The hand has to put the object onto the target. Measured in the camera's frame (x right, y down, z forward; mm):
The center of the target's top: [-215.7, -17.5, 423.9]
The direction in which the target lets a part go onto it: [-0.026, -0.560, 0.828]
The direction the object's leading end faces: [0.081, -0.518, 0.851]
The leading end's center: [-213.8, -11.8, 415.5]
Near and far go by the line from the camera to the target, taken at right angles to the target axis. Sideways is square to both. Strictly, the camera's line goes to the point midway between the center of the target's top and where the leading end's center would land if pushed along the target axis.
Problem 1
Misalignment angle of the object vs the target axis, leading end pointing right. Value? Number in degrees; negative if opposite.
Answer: +6
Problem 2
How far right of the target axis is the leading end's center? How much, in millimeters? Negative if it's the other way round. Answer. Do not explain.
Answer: +1.2
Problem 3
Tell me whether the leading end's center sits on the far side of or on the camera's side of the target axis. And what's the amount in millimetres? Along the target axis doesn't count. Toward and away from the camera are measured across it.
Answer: Camera's side, 1.1 mm
